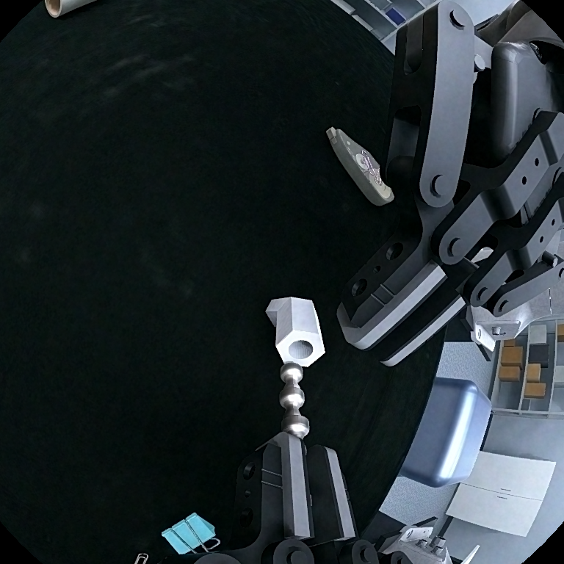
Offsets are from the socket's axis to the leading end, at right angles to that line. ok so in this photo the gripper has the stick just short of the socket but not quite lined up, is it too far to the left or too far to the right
too far to the left

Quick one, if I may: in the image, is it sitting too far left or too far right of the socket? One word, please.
left

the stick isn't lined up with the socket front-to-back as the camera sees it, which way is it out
back, away from the camera

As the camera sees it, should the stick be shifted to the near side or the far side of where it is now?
the near side
